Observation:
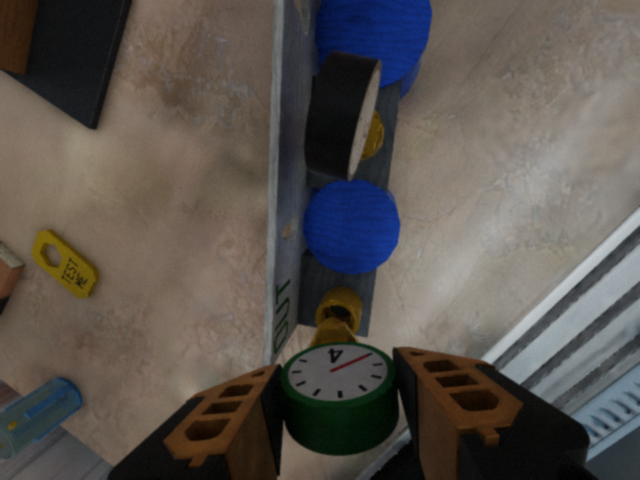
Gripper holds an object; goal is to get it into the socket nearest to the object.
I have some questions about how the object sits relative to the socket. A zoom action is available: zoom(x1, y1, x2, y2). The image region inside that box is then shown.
zoom(270, 280, 380, 390)
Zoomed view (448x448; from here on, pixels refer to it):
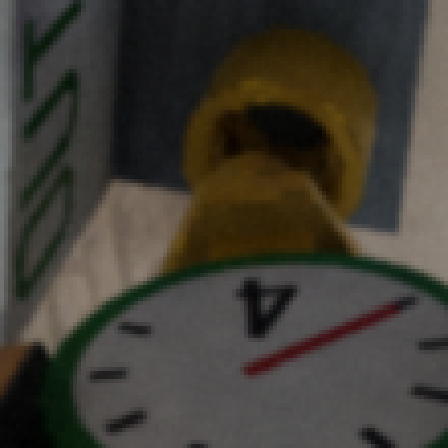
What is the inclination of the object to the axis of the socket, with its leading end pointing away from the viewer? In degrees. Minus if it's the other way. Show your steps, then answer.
Leading end at (253, 194)
50 mm back along its center line: (274, 377)
If it were straight, that would be at (170, 422)
The difference has a component of 70.4 px toward the viewer
At about 7.33 px/mm, that's 70.4 / 7.33 = 9.6 mm
Its back end leans asin(9.6 / 50) = 11° that way, so its leading end points away from the viewer
Answer: 11
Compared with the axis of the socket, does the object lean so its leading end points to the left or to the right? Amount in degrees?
Left, 11°
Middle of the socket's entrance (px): (272, 167)
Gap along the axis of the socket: 7.9 mm
